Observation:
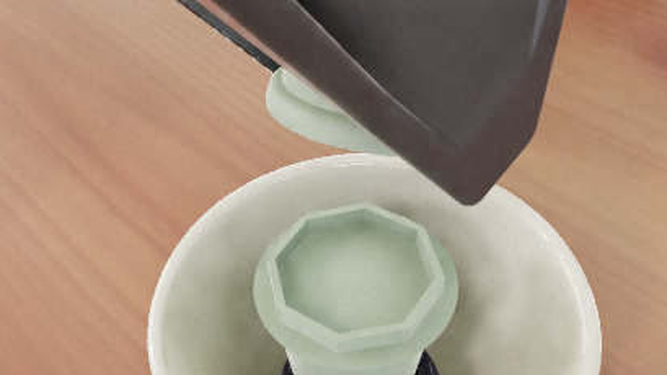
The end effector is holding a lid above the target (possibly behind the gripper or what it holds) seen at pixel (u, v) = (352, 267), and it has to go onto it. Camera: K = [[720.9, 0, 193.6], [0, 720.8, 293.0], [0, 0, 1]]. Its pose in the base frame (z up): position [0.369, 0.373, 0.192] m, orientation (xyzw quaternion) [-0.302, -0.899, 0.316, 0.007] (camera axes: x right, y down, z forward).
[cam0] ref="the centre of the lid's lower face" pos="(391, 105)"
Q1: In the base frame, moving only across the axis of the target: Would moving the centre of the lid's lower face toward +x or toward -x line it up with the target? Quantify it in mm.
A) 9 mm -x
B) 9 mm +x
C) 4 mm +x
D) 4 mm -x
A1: B

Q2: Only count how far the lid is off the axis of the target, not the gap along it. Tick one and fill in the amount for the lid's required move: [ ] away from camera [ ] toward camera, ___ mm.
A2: Toward camera, 7 mm

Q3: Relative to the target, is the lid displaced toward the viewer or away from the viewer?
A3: Away from the viewer

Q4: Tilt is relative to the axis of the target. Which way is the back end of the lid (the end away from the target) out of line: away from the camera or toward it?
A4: Away from the camera

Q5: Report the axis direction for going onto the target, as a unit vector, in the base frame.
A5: [0.00, 0.00, -1.00]

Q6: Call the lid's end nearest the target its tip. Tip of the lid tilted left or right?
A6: Left

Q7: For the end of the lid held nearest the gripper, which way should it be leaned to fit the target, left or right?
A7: left

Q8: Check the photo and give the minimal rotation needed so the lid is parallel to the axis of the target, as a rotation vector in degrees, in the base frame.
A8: [-11, 19, 0]

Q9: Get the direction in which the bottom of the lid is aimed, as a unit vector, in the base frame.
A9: [0.32, 0.19, -0.93]
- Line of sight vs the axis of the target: 37 degrees
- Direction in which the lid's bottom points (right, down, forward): [0.01, 0.82, 0.57]
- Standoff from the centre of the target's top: 30 mm
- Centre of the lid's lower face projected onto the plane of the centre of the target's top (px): (384, 236)
